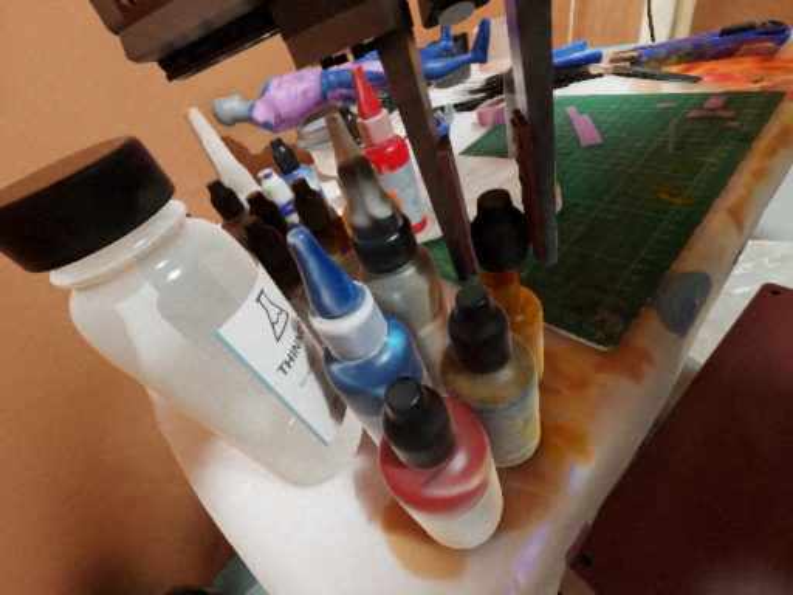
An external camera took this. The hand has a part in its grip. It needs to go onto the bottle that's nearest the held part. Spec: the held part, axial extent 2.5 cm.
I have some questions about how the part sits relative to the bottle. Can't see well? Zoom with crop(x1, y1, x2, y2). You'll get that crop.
crop(410, 170, 570, 330)
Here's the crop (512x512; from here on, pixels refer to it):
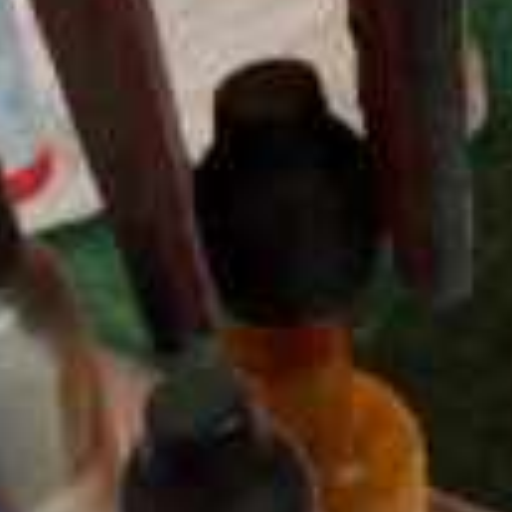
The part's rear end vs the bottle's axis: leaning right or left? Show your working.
Bottom at [295, 271]
20 mm back along its center line: [268, 124]
If it were straight, that would be at [278, 119]
The difference has a component of 10.1 px left
At about 10.34 px/mm, that's 10.1 / 10.34 = 1.0 mm
Its rear end leans asin(1.0 / 20) = 3° that way, so its bottom points right
Answer: Left
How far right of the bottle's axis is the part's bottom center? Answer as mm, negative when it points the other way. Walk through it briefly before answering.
Bottom at [295, 271], bottle at [284, 339]
Gap along the axis ≈ 11.4 mm
Pushed straight on, it lands at [303, 344]
Its miss has a component of 17.7 px right
Scale that way ≈ 8.66 px/mm
Offset = 17.7 / 8.66 = 2.0 mm
Answer: 2.0
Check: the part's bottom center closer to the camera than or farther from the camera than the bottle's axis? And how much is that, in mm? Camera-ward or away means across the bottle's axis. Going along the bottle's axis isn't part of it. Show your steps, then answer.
Bottom at [295, 271], bottle at [284, 339]
Gap along the axis ≈ 11.4 mm
Pushed straight on, it lands at [303, 344]
Its miss has a component of 7.6 px closer to the camera
Scale that way ≈ 5.63 px/mm
Offset = 7.6 / 5.63 = 1.3 mm
Answer: Closer, 1.3 mm
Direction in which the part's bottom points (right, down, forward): [0.34, 0.66, 0.67]
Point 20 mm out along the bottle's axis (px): [268, 205]
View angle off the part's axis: 49°
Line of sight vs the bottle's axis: 47°
